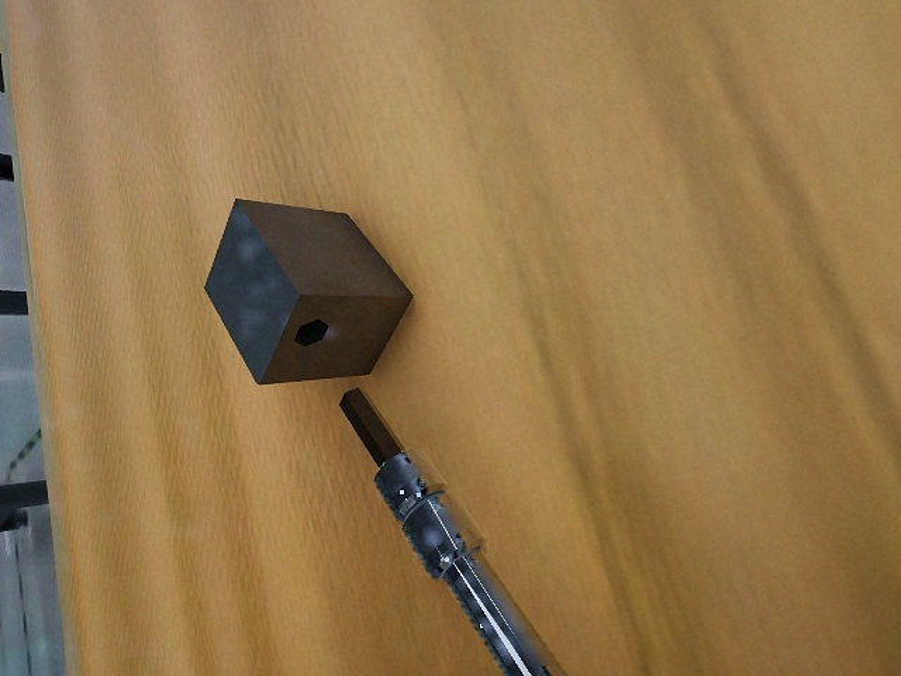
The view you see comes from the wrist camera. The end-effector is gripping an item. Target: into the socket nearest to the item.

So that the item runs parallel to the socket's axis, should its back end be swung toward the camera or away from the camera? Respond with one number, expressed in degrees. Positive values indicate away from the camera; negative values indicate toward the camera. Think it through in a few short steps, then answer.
Leading end at (351, 396)
50 mm back along its center line: (471, 578)
If it were straight, that would be at (473, 584)
The difference has a component of 4.4 px toward the camera
At about 1.13 px/mm, that's 4.4 / 1.13 = 3.9 mm
Its back end leans asin(3.9 / 50) = 4° that way, so its leading end points away from the camera
=> 4
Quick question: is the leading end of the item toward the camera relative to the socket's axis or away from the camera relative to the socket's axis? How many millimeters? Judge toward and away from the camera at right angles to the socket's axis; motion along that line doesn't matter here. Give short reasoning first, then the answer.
Leading end at (351, 396), socket at (311, 333)
Gap along the axis ≈ 20.0 mm
Pushed straight in, it lands at (313, 338)
Its miss has a component of 5.4 px away from the camera
Scale that way ≈ 2.5 px/mm
Offset = 5.4 / 2.5 = 2.2 mm
=> away, 2.2 mm
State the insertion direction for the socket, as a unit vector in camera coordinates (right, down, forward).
[-0.55, -0.67, 0.50]
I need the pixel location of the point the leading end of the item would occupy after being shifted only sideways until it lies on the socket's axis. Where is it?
(349, 391)
